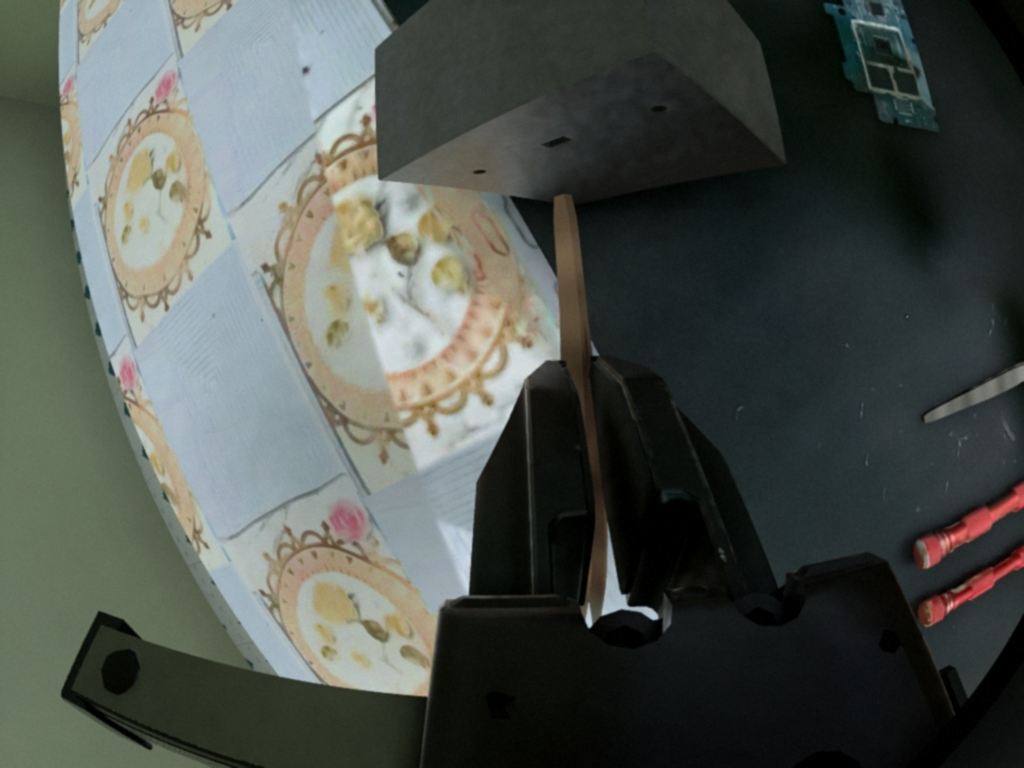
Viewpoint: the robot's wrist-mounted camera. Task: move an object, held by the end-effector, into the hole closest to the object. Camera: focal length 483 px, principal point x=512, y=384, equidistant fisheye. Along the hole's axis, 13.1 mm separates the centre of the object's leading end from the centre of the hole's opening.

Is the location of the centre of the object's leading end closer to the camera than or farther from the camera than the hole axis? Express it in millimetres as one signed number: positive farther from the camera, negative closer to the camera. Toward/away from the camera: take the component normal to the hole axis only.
1
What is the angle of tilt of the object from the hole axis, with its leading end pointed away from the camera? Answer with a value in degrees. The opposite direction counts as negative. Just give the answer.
-1
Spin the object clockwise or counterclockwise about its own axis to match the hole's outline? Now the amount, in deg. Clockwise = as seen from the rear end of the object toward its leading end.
8° clockwise
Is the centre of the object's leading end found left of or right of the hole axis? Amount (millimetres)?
0 mm
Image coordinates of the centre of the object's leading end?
x=562, y=195
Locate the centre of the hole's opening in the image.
x=556, y=142
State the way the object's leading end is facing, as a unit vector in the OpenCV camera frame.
[-0.09, -0.98, -0.17]
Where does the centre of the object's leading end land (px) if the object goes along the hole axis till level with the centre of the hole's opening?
x=556, y=143
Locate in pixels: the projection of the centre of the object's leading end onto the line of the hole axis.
x=562, y=195
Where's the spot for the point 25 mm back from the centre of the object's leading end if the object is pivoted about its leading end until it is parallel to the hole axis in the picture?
x=572, y=303
